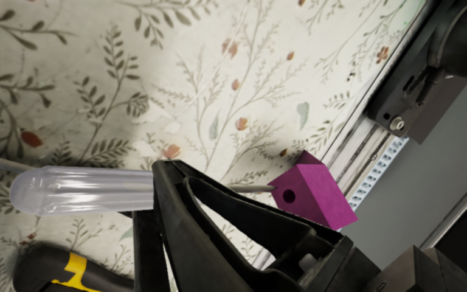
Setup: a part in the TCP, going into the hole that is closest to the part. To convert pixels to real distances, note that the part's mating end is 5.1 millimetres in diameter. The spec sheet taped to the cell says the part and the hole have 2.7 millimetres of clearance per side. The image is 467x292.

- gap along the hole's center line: 11 mm
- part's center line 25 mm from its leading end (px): (254, 189)
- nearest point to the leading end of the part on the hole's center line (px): (280, 197)
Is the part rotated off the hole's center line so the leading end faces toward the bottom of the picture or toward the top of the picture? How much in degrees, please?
down, 3°
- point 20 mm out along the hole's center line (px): (273, 198)
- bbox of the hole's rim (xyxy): [282, 189, 295, 203]
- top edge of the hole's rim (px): (287, 189)
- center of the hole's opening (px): (288, 196)
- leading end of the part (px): (275, 188)
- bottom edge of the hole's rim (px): (290, 203)
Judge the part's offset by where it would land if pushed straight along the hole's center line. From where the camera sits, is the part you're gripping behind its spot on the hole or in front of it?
Behind
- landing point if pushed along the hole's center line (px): (283, 187)
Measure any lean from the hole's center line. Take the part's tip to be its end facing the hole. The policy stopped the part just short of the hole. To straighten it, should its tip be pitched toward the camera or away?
Its tip should be pitched toward the camera.
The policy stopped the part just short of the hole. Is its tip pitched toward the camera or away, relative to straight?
Its tip is pitched away from the camera.
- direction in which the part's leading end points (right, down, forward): [0.67, 0.12, 0.74]
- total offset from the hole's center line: 7 mm
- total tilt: 4°
